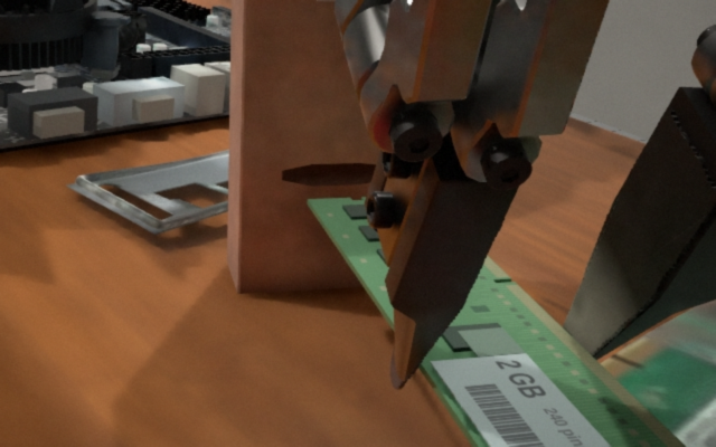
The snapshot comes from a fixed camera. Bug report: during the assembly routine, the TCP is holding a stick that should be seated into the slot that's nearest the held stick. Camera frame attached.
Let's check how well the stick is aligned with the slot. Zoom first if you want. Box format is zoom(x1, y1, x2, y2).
zoom(210, 47, 610, 447)
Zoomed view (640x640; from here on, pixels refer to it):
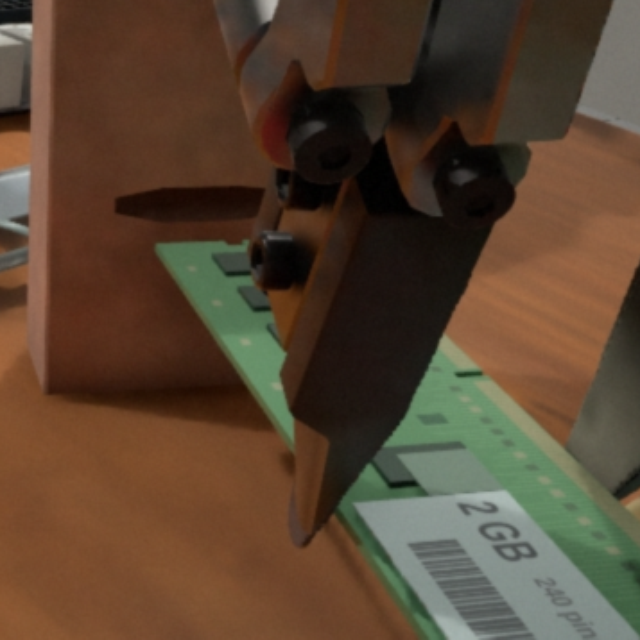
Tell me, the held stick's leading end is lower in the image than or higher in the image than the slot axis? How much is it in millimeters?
lower, 2.3 mm
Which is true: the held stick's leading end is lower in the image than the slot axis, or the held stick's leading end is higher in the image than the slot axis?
lower
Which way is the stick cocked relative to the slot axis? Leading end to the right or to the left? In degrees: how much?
0°
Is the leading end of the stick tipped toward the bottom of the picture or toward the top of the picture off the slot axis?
down
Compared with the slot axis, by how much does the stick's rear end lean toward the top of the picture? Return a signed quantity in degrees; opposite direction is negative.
+3
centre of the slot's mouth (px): (217, 203)
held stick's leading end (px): (250, 243)
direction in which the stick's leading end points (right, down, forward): [-0.25, -0.34, 0.91]
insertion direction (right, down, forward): [-0.25, -0.39, 0.89]
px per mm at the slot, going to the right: 6.1
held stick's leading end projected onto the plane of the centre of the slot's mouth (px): (230, 216)
